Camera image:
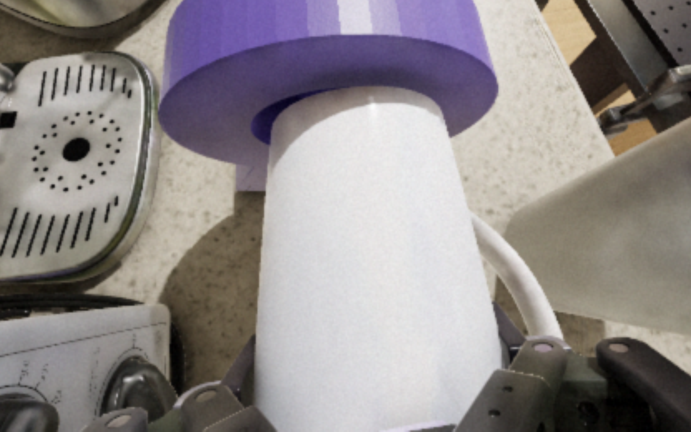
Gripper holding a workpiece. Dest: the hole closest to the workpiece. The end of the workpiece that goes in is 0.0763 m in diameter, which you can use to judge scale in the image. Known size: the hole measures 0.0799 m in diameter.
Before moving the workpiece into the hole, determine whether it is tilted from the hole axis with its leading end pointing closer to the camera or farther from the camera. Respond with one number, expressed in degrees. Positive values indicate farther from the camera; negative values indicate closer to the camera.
0
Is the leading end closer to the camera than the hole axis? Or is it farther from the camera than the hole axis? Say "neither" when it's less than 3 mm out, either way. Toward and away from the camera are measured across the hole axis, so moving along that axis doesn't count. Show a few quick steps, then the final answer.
Leading end at (358, 119), hole at (340, 125)
Gap along the axis ≈ 4.5 mm
Pushed straight in, it lands at (357, 110)
Its miss has a component of 13.3 px closer to the camera
Scale that way ≈ 0.83 px/mm
Offset = 13.3 / 0.83 = 16.0 mm
So: Closer
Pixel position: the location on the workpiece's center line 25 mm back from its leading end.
(363, 176)
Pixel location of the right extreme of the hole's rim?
(423, 116)
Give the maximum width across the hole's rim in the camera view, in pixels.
174
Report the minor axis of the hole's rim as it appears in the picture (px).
64
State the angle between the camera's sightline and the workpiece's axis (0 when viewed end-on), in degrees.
68
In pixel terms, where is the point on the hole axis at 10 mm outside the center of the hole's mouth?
(342, 145)
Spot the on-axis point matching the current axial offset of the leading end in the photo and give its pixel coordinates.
(341, 134)
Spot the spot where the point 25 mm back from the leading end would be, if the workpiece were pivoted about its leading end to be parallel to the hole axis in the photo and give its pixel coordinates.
(364, 176)
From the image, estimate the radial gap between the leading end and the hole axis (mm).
18.2
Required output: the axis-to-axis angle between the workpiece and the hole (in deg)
1
